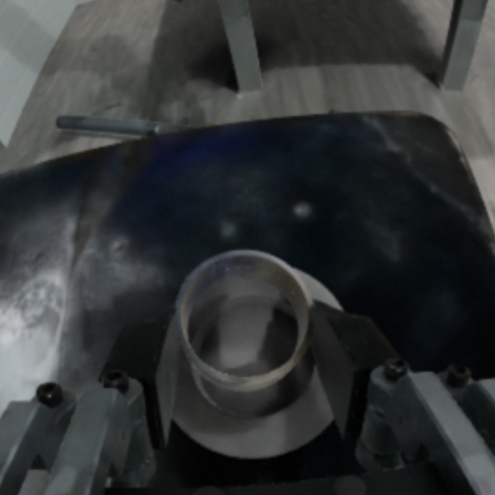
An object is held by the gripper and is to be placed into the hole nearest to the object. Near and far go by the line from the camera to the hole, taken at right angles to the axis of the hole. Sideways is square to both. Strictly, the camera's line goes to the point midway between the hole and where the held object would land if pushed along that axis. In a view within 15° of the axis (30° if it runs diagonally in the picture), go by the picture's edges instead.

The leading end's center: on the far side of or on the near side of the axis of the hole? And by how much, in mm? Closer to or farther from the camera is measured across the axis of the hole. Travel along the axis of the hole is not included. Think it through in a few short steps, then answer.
Leading end at (243, 329), hole at (251, 354)
Gap along the axis ≈ 5.7 mm
Pushed straight in, it lands at (245, 333)
Its miss has a component of 21.1 px to the far side
Scale that way ≈ 2.63 px/mm
Offset = 21.1 / 2.63 = 8.0 mm
Answer: far side, 8.0 mm
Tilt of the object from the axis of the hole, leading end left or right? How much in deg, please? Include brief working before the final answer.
Leading end at (243, 329)
10 mm back along its center line: (244, 321)
If it were straight, that would be at (238, 321)
The difference has a component of 4.3 px right
At about 3.03 px/mm, that's 4.3 / 3.03 = 1.4 mm
Its top leans asin(1.4 / 10) = 8° that way, so its leading end points left
Answer: left, 8°
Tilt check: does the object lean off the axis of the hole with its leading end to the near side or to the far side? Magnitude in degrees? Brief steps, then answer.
Leading end at (243, 329)
10 mm back along its center line: (244, 321)
If it were straight, that would be at (238, 321)
The difference has a component of 2.9 px to the near side
At about 2.85 px/mm, that's 2.9 / 2.85 = 1.0 mm
Its top leans asin(1.0 / 10) = 6° that way, so its leading end points to the far side
Answer: far side, 6°
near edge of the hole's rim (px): (281, 410)
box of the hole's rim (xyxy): [190, 295, 315, 417]
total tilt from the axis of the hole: 10°
